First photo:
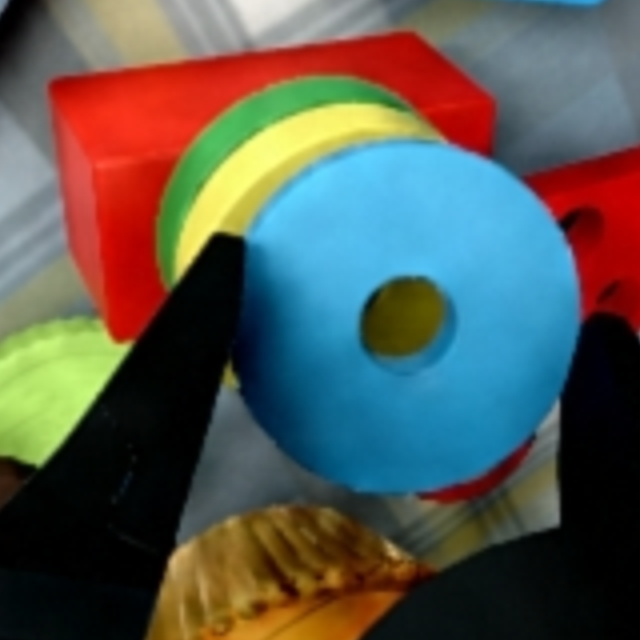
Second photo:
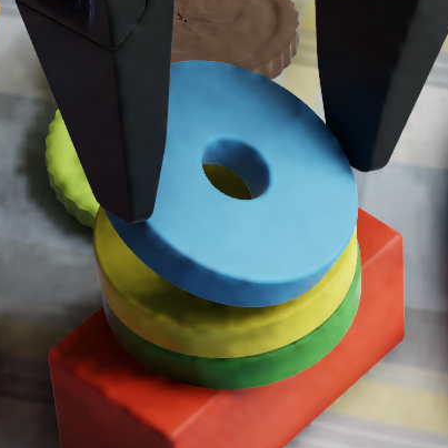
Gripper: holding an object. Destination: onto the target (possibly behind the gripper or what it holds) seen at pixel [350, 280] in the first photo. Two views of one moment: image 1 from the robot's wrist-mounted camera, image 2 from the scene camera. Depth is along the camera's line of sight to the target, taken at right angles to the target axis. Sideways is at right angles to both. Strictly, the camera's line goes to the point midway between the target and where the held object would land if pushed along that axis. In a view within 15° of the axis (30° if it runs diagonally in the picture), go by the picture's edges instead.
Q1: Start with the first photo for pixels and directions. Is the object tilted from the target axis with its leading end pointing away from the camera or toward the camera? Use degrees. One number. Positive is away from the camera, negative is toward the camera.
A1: +26
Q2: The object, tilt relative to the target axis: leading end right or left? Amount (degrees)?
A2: 0 degrees
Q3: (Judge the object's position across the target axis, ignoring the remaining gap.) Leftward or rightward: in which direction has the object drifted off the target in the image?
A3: Rightward
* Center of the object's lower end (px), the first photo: (397, 311)
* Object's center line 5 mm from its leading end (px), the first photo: (404, 320)
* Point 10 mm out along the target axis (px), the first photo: (381, 319)
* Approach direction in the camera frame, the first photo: [-0.41, -0.55, 0.72]
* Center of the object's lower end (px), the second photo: (217, 195)
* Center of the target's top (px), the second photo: (224, 227)
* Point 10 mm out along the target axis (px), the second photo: (221, 187)
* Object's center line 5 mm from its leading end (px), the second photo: (229, 178)
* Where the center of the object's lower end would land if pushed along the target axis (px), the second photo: (220, 237)
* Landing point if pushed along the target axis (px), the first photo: (364, 270)
